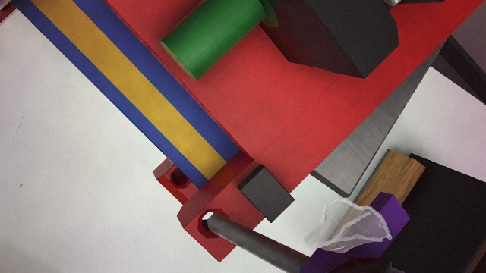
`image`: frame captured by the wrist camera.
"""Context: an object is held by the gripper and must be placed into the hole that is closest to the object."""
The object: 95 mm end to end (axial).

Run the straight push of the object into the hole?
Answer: No. Swing the object's tail end 10° left and 7° down in the image, pivoting on its leading end. Shift the object 0.0016 m right and 0.0021 m down in the image. Then push it straight in.
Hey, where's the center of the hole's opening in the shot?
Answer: (213, 223)
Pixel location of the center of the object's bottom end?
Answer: (210, 220)
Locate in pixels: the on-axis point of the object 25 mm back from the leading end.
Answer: (242, 236)
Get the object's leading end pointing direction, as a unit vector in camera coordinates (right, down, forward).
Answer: [-0.46, -0.07, 0.88]
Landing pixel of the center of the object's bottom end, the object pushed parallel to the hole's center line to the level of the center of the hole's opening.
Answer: (208, 218)
